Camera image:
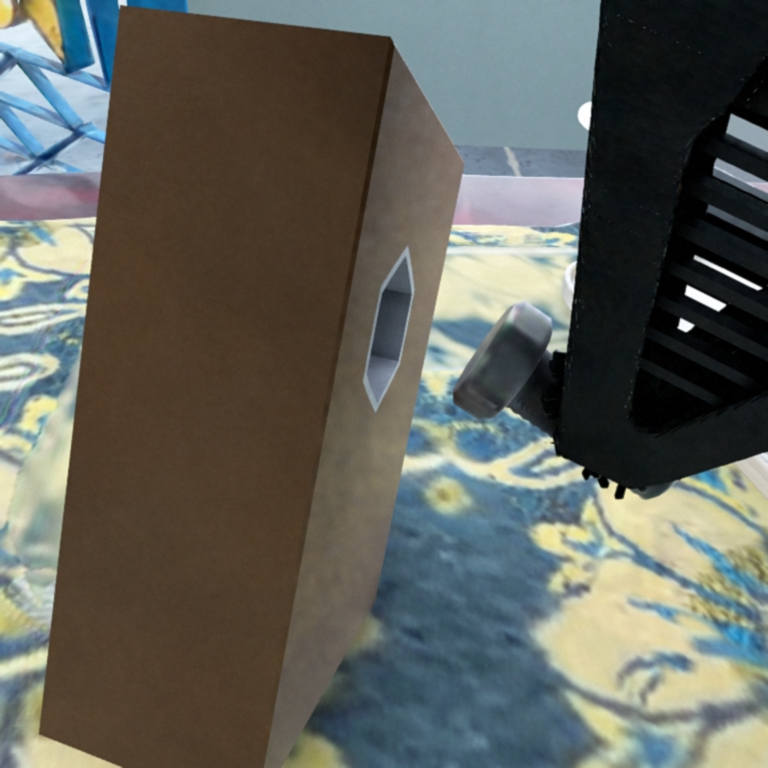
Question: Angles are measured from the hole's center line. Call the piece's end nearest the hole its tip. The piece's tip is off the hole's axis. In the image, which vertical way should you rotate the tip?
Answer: Down
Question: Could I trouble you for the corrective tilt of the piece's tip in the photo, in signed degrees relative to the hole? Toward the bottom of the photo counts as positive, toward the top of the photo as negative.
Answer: +22°
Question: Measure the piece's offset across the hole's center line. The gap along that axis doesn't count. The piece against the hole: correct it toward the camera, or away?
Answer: away
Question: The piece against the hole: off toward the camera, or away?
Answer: toward the camera
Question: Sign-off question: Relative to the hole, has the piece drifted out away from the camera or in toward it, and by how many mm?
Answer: In toward the camera, 1.7 mm
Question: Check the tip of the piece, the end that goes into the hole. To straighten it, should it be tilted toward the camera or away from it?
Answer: Away from it
